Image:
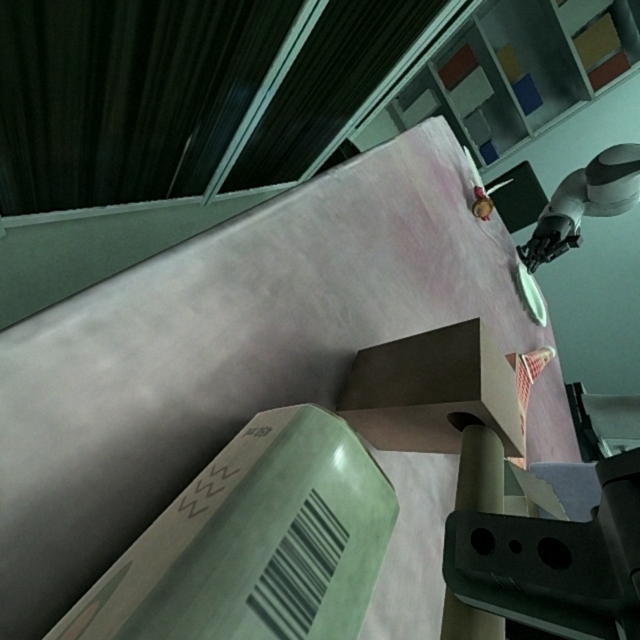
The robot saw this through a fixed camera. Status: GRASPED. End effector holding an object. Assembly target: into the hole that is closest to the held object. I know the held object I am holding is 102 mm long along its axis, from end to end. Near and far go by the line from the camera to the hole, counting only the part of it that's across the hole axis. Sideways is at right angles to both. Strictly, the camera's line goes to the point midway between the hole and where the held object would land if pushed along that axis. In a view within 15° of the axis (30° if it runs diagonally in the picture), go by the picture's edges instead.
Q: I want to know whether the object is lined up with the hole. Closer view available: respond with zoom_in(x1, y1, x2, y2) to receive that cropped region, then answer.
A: zoom_in(400, 400, 580, 580)
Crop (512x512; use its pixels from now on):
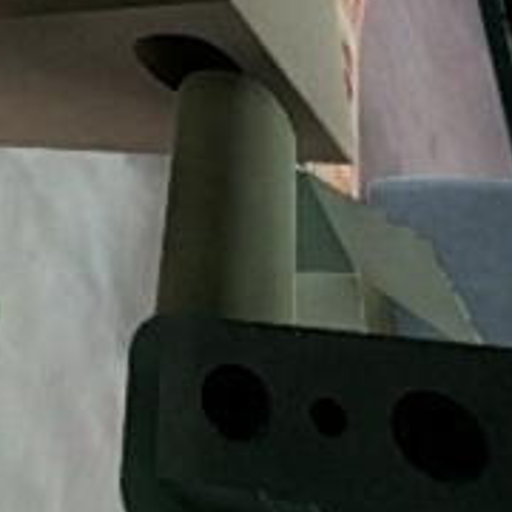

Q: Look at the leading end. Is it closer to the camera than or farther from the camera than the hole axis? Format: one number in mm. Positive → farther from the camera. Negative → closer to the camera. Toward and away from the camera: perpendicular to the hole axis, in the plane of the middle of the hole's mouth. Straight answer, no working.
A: 6.4

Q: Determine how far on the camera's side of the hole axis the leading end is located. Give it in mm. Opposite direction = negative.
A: -6.4

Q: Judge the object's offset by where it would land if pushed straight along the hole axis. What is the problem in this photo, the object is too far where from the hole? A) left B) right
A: B

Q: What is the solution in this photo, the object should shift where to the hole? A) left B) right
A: A

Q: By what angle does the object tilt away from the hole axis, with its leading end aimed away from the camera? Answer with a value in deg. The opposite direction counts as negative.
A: 6

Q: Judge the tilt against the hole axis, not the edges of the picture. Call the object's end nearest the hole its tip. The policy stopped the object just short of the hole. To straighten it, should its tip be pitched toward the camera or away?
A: Its tip should be pitched toward the camera.

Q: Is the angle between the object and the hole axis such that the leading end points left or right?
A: Right

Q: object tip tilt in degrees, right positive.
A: 3
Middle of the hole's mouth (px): [190, 67]
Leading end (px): [235, 103]
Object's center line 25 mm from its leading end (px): [227, 263]
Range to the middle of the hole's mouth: 14.6 cm
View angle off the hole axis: 60 deg
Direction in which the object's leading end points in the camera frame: [0.46, -0.58, 0.68]
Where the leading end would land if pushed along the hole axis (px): [235, 95]
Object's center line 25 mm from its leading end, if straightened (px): [239, 275]
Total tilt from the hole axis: 7 deg
